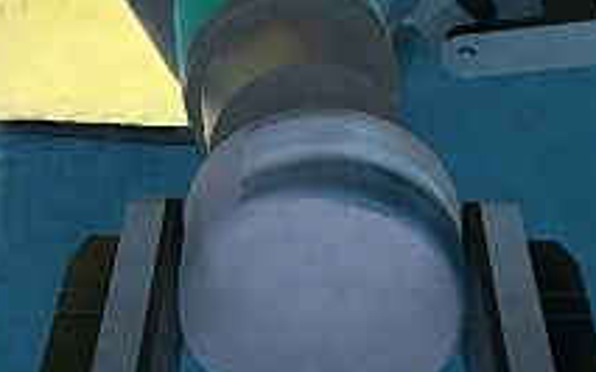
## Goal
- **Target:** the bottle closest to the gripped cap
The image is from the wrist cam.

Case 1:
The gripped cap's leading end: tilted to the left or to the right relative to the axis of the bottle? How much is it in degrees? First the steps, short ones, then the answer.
Leading end at (322, 220)
20 mm back along its center line: (321, 313)
If it were straight, that would be at (340, 303)
The difference has a component of 20.9 px to the left
At about 7.61 px/mm, that's 20.9 / 7.61 = 2.7 mm
Its back end leans asin(2.7 / 20) = 8° that way, so its leading end points to the right
Answer: 8° right
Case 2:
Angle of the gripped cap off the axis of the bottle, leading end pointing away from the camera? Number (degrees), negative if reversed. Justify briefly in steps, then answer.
If it were straight, the gripped cap would be seen about 34° from end-on
It's seen about 37° from end-on
Its back end leans 37 - 34 = 3° further from the camera, so its leading end points nearer to the camera
Answer: -3
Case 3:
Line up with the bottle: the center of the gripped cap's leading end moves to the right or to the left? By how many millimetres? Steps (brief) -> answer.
Leading end at (322, 220), bottle at (308, 152)
Gap along the axis ≈ 20.5 mm
Pushed straight on, it lands at (306, 149)
Its miss has a component of 1.9 px to the left
Scale that way ≈ 6.35 px/mm
Offset = 1.9 / 6.35 = 0.3 mm
Answer: 0.3 mm right
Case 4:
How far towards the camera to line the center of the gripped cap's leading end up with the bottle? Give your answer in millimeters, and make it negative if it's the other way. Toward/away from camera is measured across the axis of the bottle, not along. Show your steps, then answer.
Leading end at (322, 220), bottle at (308, 152)
Gap along the axis ≈ 20.5 mm
Pushed straight on, it lands at (306, 149)
Its miss has a component of 3.6 px nearer to the camera
Scale that way ≈ 5.48 px/mm
Offset = 3.6 / 5.48 = 0.7 mm
Answer: -0.7
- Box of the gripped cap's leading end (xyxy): [186, 105, 459, 325]
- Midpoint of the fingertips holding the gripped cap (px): (322, 277)
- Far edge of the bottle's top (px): (327, 234)
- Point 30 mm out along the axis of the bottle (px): (333, 261)
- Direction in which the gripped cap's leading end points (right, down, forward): [0.03, -0.49, 0.87]
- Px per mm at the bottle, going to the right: 6.4
